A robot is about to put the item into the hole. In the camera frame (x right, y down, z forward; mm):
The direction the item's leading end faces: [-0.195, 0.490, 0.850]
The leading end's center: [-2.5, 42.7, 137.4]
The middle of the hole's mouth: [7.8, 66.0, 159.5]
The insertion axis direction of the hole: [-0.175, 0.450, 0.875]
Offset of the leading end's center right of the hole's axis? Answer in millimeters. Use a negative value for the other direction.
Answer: -15.5

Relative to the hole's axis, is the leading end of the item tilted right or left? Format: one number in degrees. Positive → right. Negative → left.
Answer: -1

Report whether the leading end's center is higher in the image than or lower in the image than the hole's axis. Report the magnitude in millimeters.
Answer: higher, 10.6 mm

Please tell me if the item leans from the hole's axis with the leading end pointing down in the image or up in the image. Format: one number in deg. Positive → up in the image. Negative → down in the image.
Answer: -3
